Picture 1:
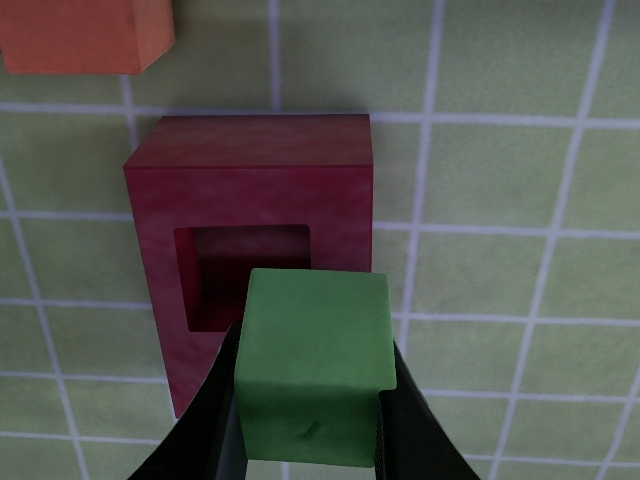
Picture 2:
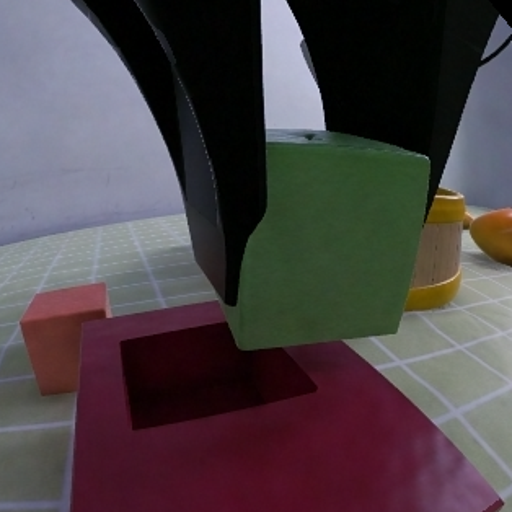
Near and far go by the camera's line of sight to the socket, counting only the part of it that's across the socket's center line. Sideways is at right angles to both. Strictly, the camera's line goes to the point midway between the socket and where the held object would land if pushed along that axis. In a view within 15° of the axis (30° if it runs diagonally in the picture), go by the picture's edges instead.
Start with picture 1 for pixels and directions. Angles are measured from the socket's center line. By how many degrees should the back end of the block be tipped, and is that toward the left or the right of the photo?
3°, toward the left.

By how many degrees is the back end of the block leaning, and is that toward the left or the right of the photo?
3°, toward the right.

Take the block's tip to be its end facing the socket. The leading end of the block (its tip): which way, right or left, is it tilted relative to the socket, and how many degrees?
Left, 3°

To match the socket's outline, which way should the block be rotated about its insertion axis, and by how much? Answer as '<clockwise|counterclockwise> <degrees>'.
counterclockwise 6

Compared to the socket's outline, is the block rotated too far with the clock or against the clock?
with

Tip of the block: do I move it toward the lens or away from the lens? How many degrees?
Away from the lens, 8°

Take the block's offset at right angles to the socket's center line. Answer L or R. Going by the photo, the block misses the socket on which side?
R

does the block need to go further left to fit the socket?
yes

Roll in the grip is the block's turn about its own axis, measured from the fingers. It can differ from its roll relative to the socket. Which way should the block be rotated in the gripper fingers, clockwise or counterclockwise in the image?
Counterclockwise

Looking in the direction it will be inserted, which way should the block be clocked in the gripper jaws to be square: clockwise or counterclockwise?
Counterclockwise

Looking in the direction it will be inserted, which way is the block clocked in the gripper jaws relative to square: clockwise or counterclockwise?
Clockwise
